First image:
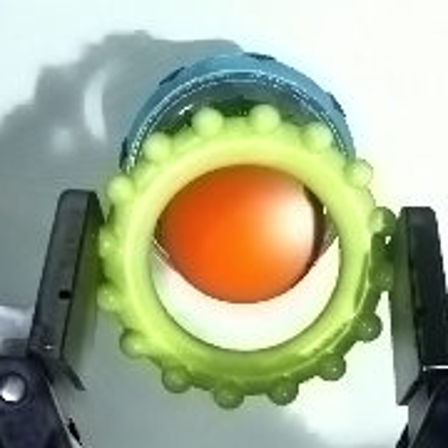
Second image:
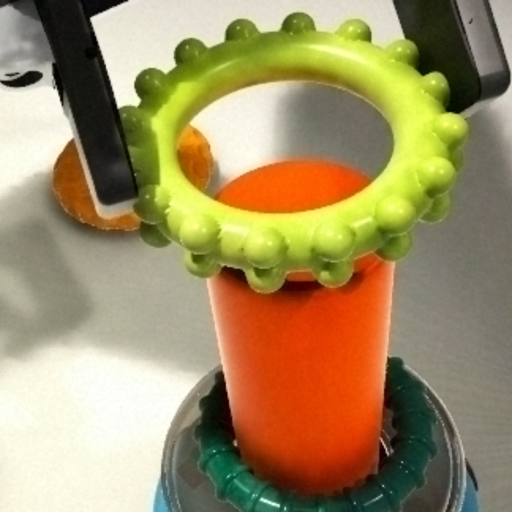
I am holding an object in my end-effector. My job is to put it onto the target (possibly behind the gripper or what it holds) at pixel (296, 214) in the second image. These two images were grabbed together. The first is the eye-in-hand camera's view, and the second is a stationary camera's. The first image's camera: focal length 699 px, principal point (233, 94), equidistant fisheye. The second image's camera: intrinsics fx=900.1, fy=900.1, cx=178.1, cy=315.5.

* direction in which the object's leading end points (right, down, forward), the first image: [0.00, 0.08, 1.00]
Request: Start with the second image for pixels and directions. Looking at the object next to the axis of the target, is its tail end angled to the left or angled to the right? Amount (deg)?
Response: right, 1°
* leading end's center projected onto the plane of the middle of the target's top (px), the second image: (286, 201)
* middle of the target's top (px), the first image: (243, 227)
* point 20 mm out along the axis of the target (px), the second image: (292, 135)
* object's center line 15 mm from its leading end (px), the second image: (282, 110)
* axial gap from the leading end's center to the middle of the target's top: 8 mm
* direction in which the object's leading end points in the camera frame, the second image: [0.11, 0.60, 0.79]
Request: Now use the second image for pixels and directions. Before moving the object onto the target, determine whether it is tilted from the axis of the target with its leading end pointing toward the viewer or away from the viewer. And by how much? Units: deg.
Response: away, 4°
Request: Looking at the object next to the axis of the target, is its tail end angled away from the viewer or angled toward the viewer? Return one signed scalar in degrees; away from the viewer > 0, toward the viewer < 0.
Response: -4
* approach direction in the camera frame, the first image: [0.00, 0.00, 1.00]
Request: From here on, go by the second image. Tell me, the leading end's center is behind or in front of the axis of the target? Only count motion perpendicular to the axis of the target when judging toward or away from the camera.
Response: behind
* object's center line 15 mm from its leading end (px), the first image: (245, 265)
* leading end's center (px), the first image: (244, 254)
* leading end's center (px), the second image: (284, 169)
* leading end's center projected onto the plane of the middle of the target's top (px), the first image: (244, 247)
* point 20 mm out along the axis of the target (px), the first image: (245, 245)
